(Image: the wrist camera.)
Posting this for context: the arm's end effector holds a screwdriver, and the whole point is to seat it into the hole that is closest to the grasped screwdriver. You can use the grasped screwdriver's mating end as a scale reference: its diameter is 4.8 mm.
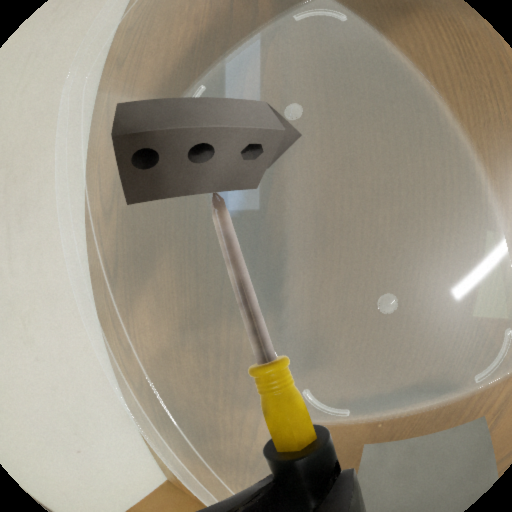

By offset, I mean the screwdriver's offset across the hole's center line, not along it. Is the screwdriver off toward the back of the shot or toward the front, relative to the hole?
Toward the back
